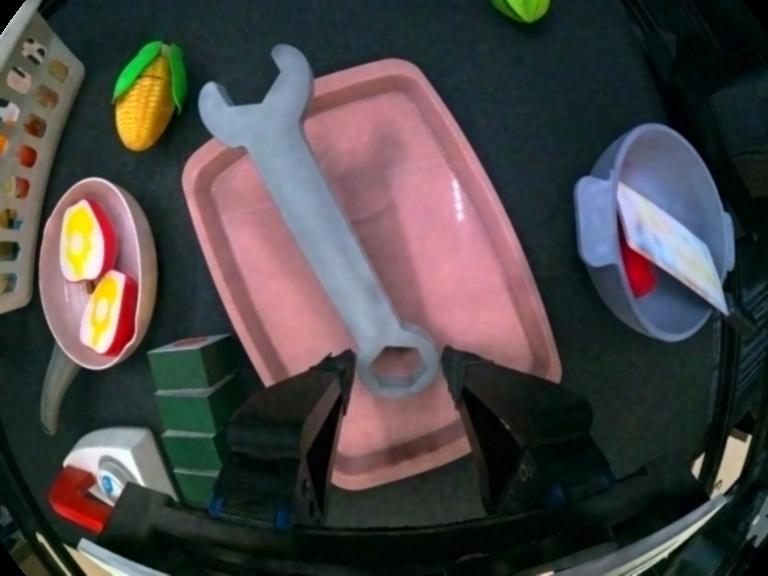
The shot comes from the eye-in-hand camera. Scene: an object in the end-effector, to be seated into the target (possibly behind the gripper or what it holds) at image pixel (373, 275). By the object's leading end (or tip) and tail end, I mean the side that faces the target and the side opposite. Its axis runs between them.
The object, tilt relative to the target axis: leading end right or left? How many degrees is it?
1.1 degrees left
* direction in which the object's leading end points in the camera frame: [-0.05, -0.38, 0.92]
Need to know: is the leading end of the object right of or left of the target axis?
left
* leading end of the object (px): (329, 242)
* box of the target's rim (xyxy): [186, 63, 559, 487]
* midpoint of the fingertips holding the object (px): (397, 355)
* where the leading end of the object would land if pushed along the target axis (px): (337, 247)
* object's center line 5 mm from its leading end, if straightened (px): (327, 240)
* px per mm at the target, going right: 2.1
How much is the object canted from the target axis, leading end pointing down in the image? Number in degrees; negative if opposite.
-19.9
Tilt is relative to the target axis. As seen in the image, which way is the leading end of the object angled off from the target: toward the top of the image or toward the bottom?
top
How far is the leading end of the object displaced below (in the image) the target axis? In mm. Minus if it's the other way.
-14
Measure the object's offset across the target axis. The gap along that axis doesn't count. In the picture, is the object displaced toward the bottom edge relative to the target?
No
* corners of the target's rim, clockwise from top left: (186, 171), (408, 63), (559, 381), (342, 487)
